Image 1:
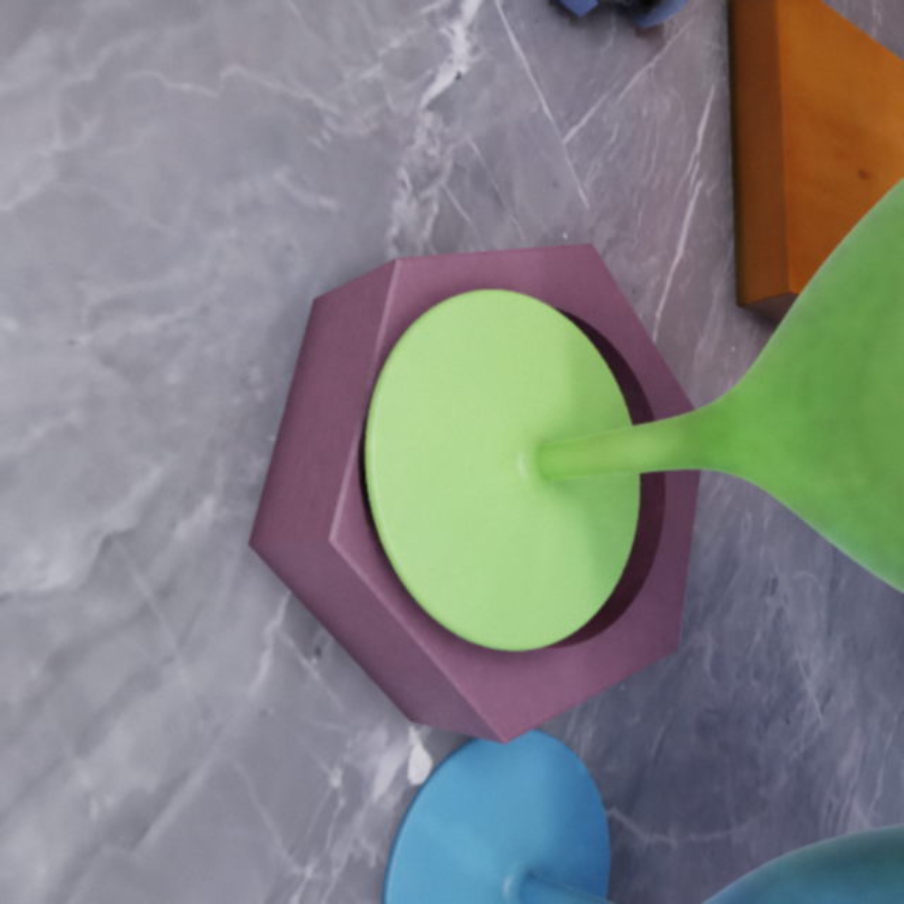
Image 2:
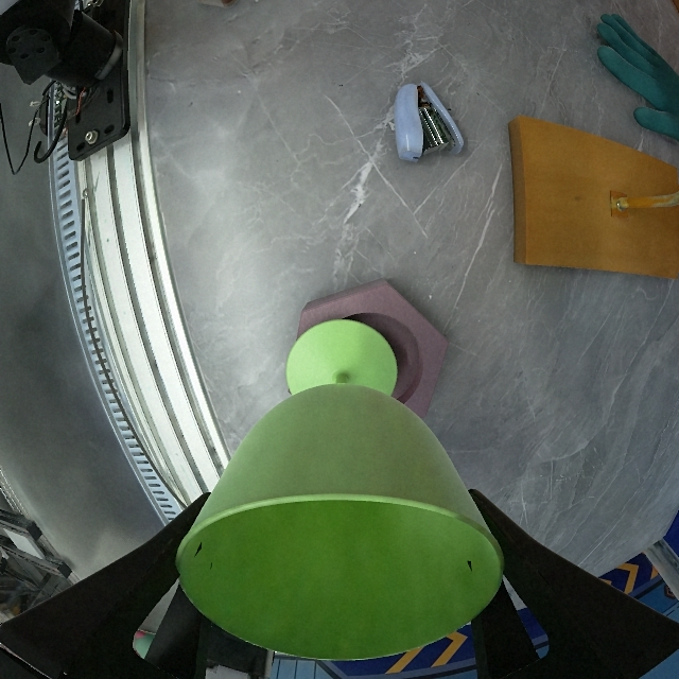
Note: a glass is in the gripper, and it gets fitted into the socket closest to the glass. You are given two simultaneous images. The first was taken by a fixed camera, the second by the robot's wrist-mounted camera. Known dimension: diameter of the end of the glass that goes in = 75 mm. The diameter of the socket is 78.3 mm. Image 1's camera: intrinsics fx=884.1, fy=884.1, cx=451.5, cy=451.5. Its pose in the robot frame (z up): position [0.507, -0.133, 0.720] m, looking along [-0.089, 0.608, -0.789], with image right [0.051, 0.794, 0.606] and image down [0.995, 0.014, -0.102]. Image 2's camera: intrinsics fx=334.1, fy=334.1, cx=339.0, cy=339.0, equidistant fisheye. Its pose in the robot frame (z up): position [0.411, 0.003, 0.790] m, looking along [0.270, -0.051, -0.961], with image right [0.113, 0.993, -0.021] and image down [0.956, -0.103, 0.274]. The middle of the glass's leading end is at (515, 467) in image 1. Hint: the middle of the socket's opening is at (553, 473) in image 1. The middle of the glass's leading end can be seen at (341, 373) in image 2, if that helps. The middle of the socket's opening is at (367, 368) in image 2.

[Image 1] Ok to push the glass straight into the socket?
Not yet. Move the glass 2 mm down in the image and 18 mm away from the camera. Then slide it straight in.
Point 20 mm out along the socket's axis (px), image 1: (620, 465)
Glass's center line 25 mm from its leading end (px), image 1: (605, 454)
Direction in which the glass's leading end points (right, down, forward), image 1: [-0.61, 0.11, 0.78]
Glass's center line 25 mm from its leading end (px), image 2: (341, 388)
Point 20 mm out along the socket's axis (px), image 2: (369, 379)
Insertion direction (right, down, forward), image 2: [0.02, -0.27, 0.96]
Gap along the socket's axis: 7 mm
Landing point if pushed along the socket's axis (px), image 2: (341, 369)
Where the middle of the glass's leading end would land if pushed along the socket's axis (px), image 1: (492, 470)
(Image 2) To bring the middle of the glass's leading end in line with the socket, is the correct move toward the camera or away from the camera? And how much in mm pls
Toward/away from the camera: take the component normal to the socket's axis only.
0 mm
